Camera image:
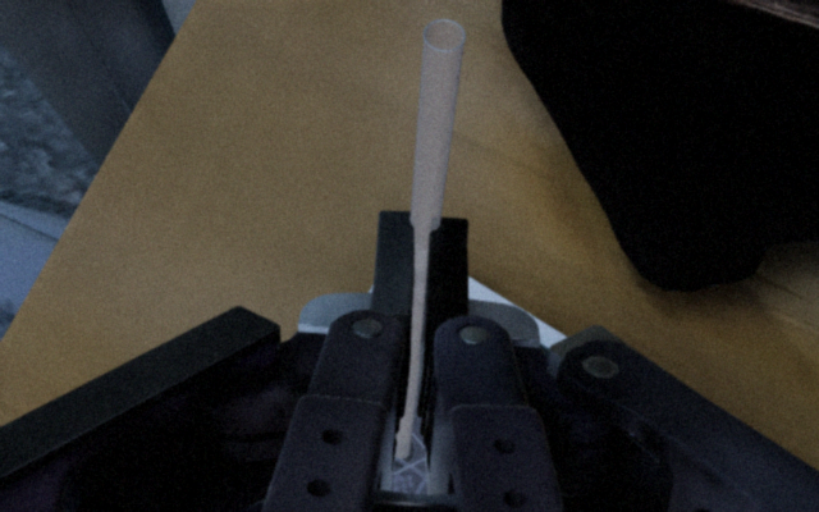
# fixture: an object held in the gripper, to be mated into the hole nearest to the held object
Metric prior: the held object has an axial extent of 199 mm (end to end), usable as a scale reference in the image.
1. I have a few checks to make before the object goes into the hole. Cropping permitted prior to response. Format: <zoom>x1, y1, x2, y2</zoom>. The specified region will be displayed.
<zoom>350, 382, 480, 512</zoom>
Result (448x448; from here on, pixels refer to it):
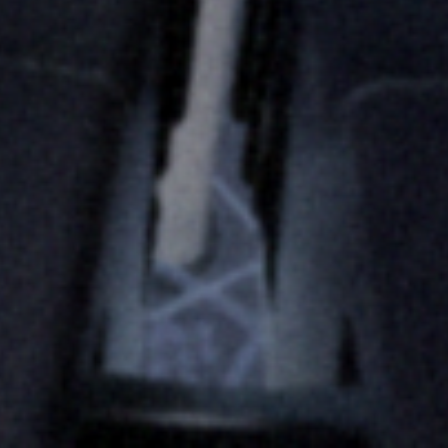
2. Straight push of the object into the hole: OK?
No. Tilt the object's top 14 degrees down in the image, pivoting on its bottom. Then guide it straight in.
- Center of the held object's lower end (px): (175, 234)
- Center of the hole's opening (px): (174, 224)
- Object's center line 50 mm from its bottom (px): (194, 54)
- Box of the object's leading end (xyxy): [143, 204, 207, 265]
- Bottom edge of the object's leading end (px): (175, 265)
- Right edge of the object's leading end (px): (207, 234)
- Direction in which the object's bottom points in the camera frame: [-0.04, 0.48, 0.88]
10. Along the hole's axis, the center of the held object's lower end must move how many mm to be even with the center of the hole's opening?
Can't tell exactly from nearly end-on: probably 0 to 21 mm. A side view would help.
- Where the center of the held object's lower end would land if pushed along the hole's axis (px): (175, 235)
